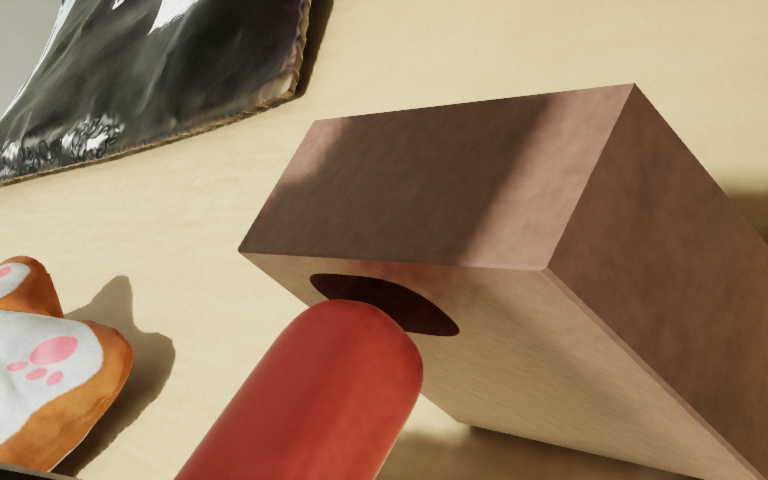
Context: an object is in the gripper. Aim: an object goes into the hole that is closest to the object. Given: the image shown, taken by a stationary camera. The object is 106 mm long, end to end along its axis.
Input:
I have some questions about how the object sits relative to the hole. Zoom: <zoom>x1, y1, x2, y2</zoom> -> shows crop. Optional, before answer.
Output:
<zoom>240, 150, 570, 480</zoom>
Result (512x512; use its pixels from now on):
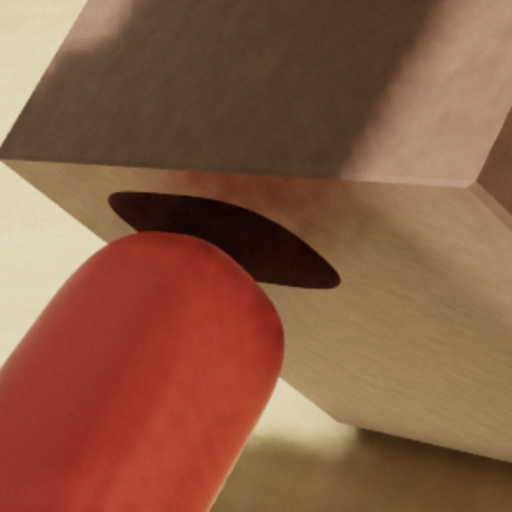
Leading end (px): (215, 258)
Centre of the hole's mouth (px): (219, 240)
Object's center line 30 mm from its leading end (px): (83, 461)
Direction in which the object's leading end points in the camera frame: [0.52, -0.77, 0.36]
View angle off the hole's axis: 74°
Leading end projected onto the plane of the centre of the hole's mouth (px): (225, 238)
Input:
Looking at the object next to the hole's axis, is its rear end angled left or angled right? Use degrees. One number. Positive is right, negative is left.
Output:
-5
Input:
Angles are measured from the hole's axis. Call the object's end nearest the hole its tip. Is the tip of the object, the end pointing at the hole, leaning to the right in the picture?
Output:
Yes
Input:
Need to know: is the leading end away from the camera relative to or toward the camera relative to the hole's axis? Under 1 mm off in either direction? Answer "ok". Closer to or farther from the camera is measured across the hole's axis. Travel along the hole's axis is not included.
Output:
Toward
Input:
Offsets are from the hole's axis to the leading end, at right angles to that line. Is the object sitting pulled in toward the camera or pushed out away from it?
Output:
Pulled in toward the camera, 2 mm.
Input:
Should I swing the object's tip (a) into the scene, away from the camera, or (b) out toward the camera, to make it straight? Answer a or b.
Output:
b
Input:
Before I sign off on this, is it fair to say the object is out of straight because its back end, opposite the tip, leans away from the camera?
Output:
No
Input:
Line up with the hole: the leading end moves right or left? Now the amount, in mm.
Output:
Left, 1 mm
